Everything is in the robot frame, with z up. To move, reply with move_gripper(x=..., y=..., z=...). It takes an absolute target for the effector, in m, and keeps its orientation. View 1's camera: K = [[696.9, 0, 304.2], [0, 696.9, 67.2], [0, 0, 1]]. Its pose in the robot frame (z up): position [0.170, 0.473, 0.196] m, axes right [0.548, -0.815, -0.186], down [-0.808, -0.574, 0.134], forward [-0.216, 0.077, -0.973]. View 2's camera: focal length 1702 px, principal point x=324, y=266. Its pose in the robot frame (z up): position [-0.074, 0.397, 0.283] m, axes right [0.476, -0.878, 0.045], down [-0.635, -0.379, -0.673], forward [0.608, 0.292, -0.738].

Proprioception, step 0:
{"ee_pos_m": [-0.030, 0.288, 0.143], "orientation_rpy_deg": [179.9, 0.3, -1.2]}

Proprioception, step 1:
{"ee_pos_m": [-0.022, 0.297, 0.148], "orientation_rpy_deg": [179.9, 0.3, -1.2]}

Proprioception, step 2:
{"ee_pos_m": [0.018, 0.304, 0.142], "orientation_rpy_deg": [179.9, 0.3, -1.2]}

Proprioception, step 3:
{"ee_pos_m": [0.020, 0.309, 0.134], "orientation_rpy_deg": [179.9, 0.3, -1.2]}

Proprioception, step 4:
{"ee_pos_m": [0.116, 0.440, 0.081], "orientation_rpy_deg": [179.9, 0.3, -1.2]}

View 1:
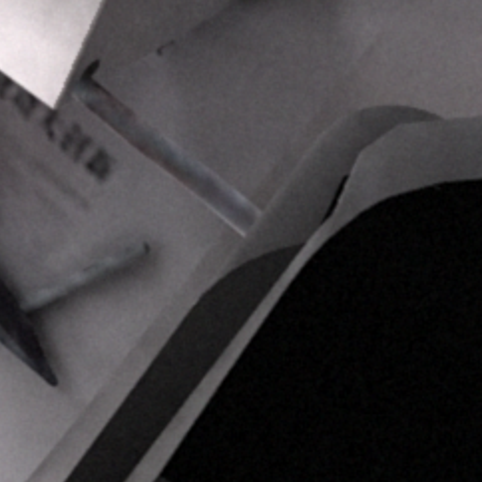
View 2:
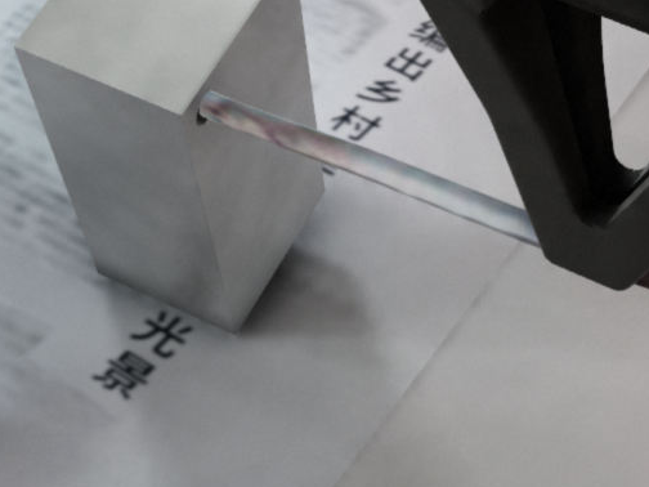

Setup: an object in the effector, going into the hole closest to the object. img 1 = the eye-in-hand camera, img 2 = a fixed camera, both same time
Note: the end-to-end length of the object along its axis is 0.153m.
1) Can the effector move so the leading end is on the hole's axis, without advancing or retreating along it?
move_gripper(x=0.118, y=0.440, z=0.077)
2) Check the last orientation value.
[179.9, 0.3, -1.2]
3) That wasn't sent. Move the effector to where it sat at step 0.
move_gripper(x=-0.030, y=0.288, z=0.143)
